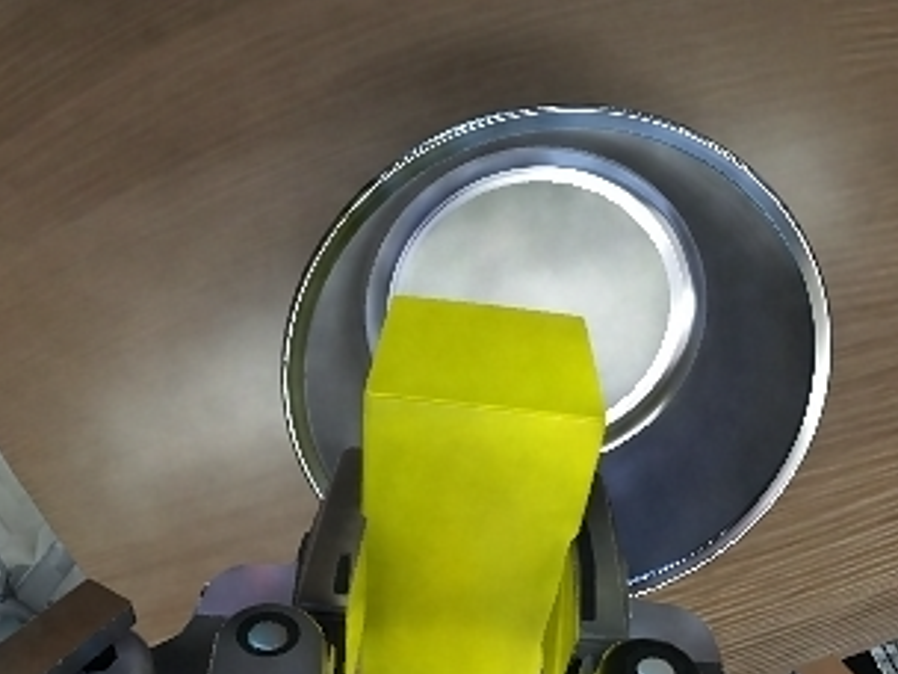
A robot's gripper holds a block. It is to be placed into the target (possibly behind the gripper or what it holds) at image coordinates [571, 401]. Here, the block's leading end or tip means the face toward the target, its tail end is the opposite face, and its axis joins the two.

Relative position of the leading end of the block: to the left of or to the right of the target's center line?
left

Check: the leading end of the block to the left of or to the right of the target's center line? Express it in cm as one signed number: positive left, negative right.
2.1

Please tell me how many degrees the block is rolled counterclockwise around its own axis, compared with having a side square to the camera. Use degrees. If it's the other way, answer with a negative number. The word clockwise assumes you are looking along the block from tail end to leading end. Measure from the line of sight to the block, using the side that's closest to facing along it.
-3

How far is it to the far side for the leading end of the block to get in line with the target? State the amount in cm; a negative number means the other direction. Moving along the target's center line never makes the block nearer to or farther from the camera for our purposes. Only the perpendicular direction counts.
0.7

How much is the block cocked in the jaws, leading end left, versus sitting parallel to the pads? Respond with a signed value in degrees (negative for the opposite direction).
0

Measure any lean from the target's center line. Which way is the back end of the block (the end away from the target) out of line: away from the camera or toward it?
Away from the camera

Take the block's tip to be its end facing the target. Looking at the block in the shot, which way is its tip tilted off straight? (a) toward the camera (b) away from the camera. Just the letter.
a

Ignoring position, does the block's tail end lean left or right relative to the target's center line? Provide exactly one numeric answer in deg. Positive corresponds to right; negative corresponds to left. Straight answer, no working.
-6
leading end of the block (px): (469, 461)
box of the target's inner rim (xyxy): [295, 121, 820, 605]
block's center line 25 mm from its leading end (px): (462, 562)
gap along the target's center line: 2.5 cm
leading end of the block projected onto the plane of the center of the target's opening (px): (462, 394)
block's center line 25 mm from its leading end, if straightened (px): (479, 554)
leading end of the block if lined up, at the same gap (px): (596, 467)
